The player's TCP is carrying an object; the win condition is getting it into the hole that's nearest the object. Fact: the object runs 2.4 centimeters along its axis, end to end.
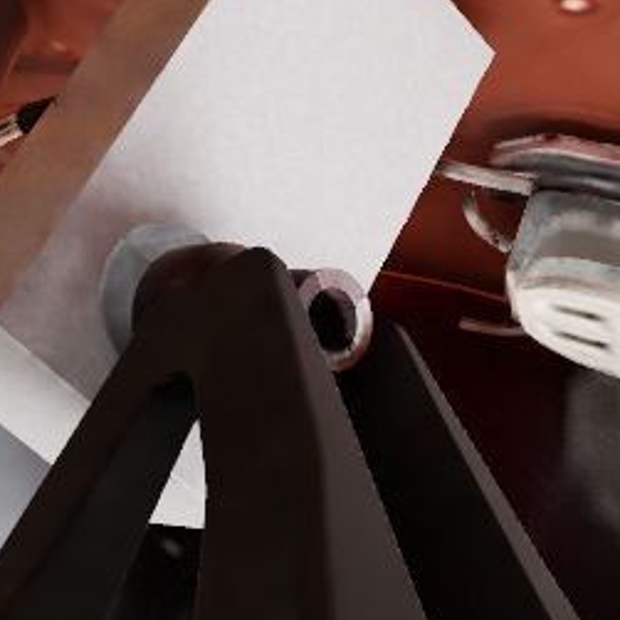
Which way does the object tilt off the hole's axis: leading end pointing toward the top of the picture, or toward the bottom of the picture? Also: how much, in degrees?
4° up
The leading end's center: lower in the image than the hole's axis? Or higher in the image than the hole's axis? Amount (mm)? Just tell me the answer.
1.7 mm lower
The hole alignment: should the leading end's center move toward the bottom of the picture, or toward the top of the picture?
Up
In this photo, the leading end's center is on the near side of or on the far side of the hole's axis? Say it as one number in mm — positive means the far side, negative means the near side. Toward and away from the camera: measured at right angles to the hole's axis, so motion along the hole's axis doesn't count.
0.3
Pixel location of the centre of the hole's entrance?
(173, 305)
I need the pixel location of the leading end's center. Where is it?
(186, 319)
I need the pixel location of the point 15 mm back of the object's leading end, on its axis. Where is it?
(274, 322)
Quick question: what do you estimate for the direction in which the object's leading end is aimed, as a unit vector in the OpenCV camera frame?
[-0.62, 0.04, 0.79]
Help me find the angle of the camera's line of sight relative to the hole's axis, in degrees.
34
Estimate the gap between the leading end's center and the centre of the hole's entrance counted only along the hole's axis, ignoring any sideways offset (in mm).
1.7
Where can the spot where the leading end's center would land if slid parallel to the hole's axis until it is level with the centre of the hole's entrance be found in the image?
(177, 320)
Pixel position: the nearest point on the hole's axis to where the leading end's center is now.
(182, 304)
